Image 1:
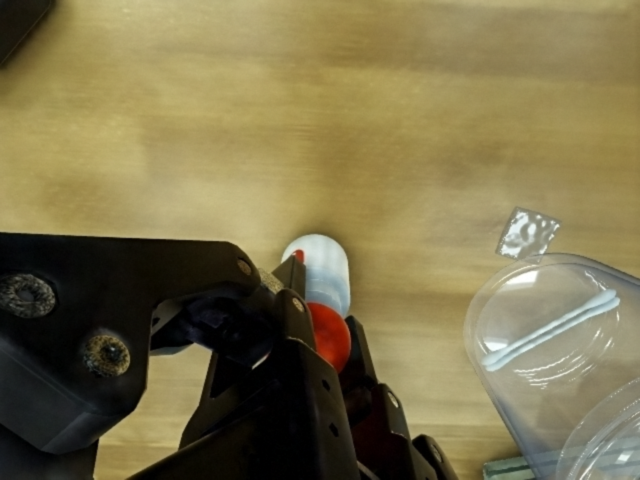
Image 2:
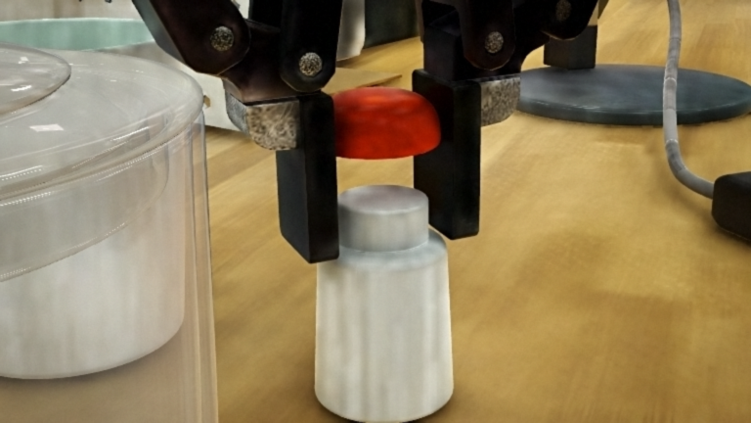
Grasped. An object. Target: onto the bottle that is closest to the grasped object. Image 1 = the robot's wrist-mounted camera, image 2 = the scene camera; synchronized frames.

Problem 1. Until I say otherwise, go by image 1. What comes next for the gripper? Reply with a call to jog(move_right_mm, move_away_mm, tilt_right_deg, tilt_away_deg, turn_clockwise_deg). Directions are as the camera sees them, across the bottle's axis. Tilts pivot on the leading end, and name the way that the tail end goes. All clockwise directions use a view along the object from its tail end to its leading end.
jog(1.6, -1.7, -1, 0, 0)
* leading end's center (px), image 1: (307, 339)
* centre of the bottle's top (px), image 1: (312, 316)
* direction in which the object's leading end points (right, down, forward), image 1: [-0.02, -0.32, 0.95]
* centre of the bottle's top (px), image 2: (381, 196)
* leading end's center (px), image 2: (376, 142)
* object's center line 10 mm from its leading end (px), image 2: (375, 100)
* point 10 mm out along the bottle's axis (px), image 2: (381, 155)
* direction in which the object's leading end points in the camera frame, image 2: [0.02, 0.94, 0.33]
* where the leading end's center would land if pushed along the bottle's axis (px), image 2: (377, 194)
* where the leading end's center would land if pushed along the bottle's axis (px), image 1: (308, 319)

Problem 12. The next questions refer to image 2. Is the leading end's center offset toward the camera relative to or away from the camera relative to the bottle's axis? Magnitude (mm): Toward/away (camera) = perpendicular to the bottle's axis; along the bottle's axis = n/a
away, 2.0 mm

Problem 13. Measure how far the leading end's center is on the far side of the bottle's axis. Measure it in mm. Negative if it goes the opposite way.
2.0
